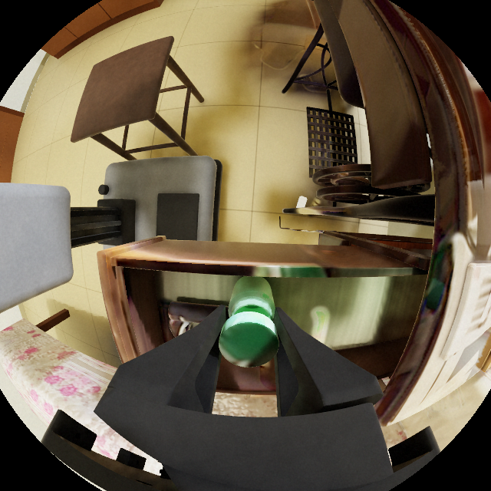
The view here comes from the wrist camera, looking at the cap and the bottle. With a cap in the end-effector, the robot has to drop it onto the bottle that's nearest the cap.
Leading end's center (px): (249,334)
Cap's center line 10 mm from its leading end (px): (248,346)
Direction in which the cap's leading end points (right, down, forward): [0.03, -0.15, 0.99]
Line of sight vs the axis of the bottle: 32°
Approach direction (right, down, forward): [0.04, -0.16, 0.99]
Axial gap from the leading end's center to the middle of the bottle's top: 9.4 mm
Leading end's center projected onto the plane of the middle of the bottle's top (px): (249,325)
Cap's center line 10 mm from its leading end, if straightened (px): (248,346)
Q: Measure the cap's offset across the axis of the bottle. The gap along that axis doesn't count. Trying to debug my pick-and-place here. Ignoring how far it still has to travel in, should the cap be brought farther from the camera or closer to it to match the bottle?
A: Closer
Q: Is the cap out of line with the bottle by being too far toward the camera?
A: No
